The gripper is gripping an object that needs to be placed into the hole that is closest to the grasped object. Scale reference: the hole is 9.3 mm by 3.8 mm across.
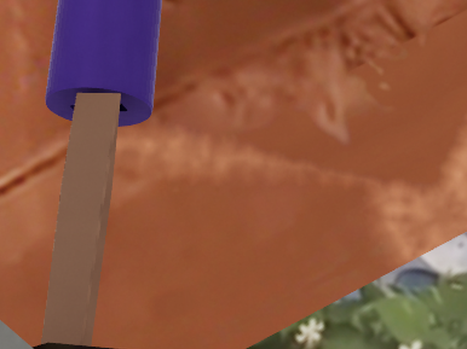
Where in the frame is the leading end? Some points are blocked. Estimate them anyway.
[98, 93]
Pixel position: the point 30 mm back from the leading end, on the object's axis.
[73, 286]
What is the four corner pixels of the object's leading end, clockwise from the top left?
[75, 92], [119, 93], [122, 94], [78, 93]
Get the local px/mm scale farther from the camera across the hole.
2.1
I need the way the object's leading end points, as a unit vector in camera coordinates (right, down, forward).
[0.12, -0.97, 0.20]
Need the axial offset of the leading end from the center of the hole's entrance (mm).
0.7 mm
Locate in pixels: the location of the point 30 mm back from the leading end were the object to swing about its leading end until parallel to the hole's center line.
[77, 284]
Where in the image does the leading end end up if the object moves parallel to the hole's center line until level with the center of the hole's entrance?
[99, 89]
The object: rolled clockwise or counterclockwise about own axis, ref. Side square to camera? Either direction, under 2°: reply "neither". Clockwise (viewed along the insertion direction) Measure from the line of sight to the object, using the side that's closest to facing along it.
counterclockwise
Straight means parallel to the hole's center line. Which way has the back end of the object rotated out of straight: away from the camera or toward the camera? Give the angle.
Away from the camera, 10°
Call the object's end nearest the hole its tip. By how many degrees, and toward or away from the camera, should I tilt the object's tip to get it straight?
10 degrees, away from the camera.
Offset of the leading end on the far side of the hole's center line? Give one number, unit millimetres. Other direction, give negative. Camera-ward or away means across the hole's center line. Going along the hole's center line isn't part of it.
-8.3
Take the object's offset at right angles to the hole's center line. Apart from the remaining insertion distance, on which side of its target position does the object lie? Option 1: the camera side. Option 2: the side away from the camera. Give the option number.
1
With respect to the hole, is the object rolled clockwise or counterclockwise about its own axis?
counterclockwise
